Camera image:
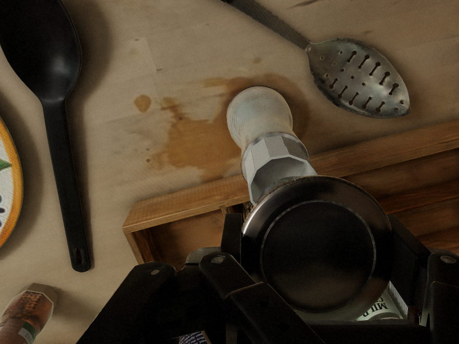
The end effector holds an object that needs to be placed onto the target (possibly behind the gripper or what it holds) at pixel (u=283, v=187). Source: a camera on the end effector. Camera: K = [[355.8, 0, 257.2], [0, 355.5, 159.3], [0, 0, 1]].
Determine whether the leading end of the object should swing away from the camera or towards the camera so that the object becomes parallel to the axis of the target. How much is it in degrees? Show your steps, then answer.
If it were straight, the object would be seen about 33° from end-on
It's seen about 17° from end-on
Its back end leans 33 - 17 = 16° towards the camera, so its leading end points away from the camera
Answer: Towards, 16 degrees

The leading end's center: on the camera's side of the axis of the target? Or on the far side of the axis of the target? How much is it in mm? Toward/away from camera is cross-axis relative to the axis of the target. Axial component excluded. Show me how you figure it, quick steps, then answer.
Leading end at [295, 217], target at [283, 187]
Gap along the axis ≈ 10.6 mm
Pushed straight on, it lands at [292, 208]
Its miss has a component of 21.8 px away from the camera
Scale that way ≈ 1.49 px/mm
Offset = 21.8 / 1.49 = 14.6 mm
Answer: Far side, 14.6 mm

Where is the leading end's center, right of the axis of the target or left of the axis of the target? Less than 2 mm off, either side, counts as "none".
none
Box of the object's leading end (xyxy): [253, 175, 336, 257]
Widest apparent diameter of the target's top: 71 px
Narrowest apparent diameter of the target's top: 63 px
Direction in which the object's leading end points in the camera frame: [-0.04, -0.10, 0.99]
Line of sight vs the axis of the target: 28 degrees
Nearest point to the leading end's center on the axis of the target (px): [286, 196]
